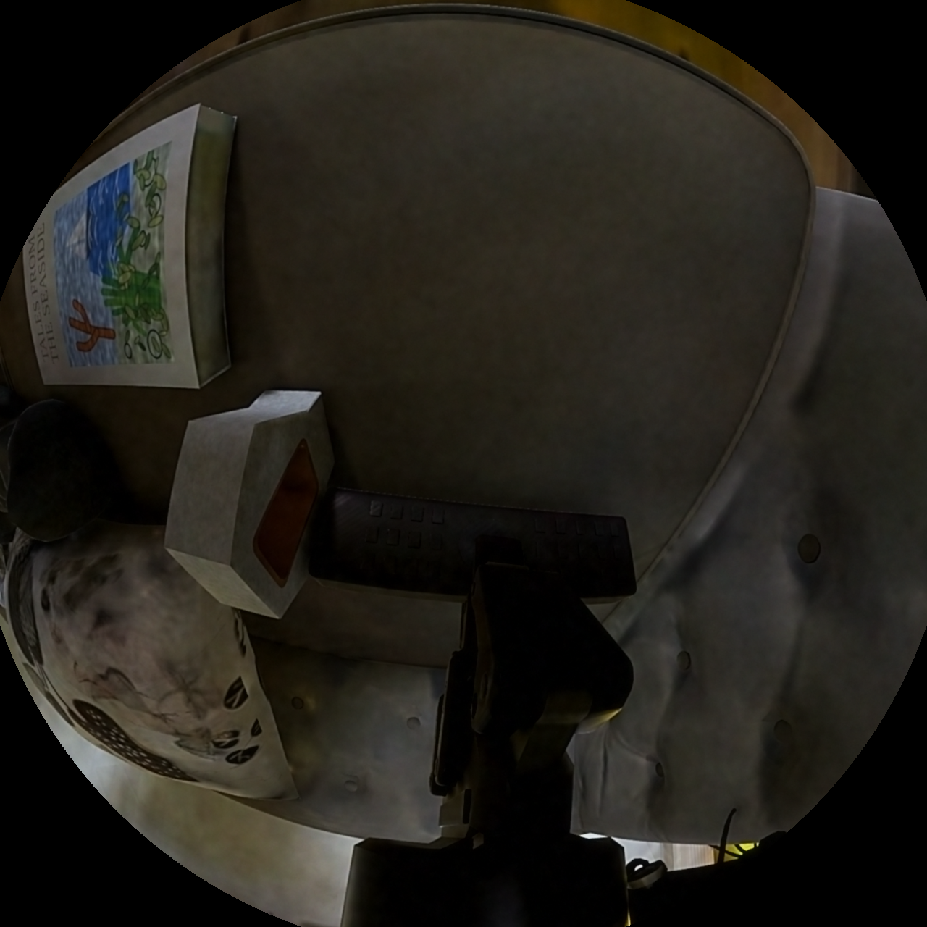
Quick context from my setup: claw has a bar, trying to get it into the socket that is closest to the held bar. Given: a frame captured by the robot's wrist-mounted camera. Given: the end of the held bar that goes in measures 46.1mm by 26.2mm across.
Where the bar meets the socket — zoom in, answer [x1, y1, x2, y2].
[140, 300, 660, 820]
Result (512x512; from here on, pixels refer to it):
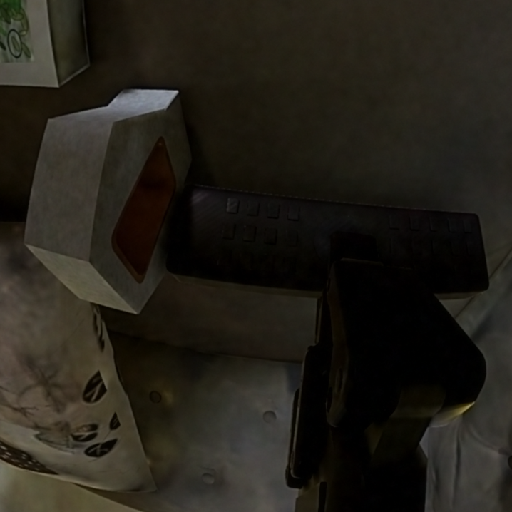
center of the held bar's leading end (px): (178, 232)
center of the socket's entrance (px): (149, 208)
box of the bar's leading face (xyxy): [163, 182, 191, 280]
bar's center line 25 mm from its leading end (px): (226, 239)
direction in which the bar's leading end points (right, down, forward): [-0.99, -0.12, -0.11]
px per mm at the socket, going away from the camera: 1.0
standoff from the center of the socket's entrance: 2.1 mm
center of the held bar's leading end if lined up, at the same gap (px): (153, 208)
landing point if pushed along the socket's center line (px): (174, 232)

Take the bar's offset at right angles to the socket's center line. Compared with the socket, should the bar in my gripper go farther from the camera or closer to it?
It should go closer to the camera.

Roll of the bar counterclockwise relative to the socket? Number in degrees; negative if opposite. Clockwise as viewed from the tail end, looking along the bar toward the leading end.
12

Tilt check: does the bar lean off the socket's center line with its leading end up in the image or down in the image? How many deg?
up, 1°

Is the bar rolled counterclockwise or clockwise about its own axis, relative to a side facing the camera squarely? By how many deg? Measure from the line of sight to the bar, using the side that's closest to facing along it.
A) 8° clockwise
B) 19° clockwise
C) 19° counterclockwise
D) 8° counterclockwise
B

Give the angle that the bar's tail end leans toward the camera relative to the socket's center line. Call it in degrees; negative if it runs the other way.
-4

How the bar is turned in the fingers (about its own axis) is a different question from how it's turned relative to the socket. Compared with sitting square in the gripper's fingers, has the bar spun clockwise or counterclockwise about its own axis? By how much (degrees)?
counterclockwise, 29°
